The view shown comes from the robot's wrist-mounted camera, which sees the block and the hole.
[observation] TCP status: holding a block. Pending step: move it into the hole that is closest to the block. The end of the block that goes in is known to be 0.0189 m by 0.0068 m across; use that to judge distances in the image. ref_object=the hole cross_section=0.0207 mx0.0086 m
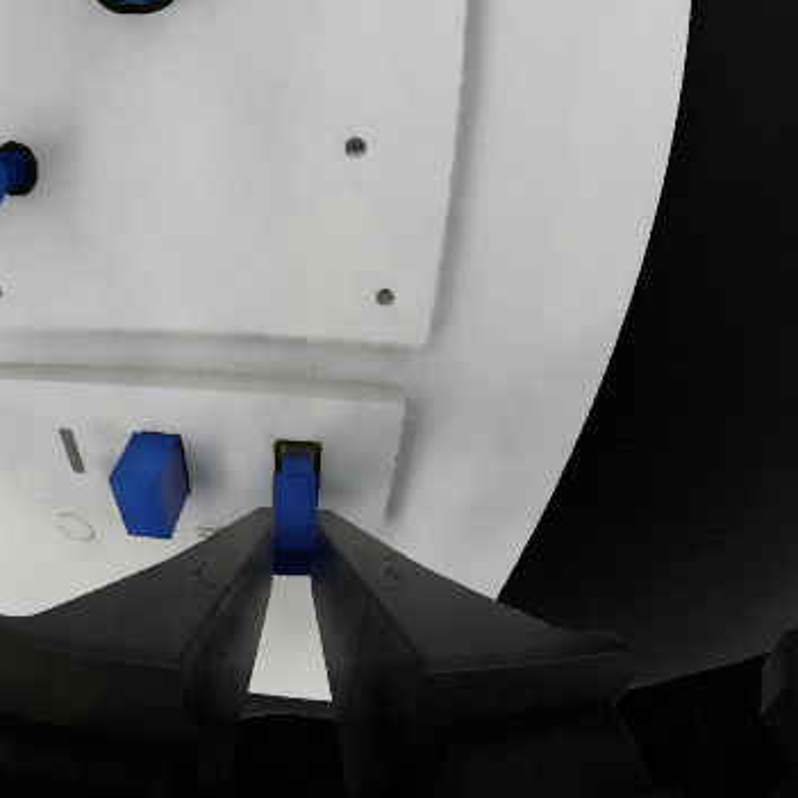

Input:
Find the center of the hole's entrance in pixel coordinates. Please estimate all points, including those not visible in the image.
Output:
x=297, y=475
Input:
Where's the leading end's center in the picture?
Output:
x=294, y=481
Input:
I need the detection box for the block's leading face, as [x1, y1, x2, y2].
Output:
[281, 453, 309, 507]
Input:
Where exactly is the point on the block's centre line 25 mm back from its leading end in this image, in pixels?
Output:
x=292, y=558
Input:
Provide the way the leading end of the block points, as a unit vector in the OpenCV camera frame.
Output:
[0.02, -0.61, 0.79]
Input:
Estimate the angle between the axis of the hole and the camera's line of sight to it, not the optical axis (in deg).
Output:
45 deg
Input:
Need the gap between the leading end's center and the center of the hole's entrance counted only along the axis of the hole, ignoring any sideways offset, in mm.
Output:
2 mm
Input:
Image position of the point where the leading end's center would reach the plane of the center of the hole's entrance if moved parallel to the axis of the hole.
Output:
x=295, y=475
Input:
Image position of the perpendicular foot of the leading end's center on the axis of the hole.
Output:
x=296, y=482
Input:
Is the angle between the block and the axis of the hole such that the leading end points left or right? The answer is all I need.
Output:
Left
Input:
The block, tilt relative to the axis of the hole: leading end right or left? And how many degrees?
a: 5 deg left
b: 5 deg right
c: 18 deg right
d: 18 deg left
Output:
a
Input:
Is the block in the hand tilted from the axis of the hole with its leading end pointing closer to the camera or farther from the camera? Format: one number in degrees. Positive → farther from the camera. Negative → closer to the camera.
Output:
+3
